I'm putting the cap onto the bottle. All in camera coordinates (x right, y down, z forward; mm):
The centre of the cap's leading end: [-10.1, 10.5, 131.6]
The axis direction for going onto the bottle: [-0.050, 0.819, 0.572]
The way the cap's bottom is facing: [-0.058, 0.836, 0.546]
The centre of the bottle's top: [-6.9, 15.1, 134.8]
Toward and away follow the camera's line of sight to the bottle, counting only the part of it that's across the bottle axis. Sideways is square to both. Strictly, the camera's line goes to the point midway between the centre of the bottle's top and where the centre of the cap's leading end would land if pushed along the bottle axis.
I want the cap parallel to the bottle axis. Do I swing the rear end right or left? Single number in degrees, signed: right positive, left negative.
-1
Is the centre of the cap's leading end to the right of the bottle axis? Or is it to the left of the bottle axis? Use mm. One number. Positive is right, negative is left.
-3.4
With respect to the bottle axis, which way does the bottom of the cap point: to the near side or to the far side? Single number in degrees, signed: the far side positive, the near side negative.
-2
